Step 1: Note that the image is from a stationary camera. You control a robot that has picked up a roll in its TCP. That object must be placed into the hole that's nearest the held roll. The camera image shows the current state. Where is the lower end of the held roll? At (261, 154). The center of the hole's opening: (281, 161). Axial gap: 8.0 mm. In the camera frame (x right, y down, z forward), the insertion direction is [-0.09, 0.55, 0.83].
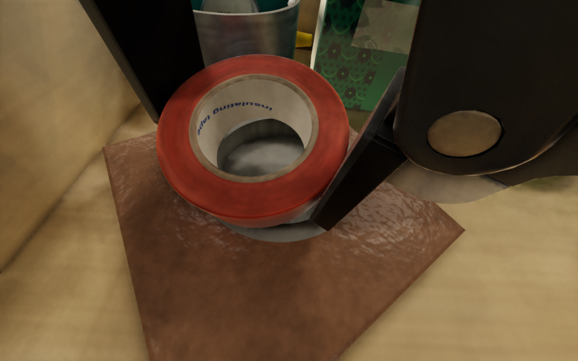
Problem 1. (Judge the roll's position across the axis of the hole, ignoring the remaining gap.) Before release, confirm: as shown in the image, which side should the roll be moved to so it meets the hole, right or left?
Right
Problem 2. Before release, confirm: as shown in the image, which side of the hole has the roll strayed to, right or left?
Left
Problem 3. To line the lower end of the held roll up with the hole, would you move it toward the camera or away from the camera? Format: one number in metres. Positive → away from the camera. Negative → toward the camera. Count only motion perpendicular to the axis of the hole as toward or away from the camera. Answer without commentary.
0.004
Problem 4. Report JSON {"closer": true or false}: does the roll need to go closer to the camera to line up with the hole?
{"closer": false}
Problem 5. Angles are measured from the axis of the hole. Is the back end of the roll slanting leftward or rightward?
It slants leftward.
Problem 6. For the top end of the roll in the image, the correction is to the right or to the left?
right
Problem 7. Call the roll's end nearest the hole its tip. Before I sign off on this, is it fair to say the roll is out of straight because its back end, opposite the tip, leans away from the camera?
No
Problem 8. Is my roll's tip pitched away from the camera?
Yes.
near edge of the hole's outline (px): (281, 224)
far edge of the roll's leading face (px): (263, 96)
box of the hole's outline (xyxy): [213, 118, 346, 223]
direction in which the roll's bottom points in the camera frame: [-0.02, 0.34, 0.94]
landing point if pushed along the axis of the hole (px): (261, 167)
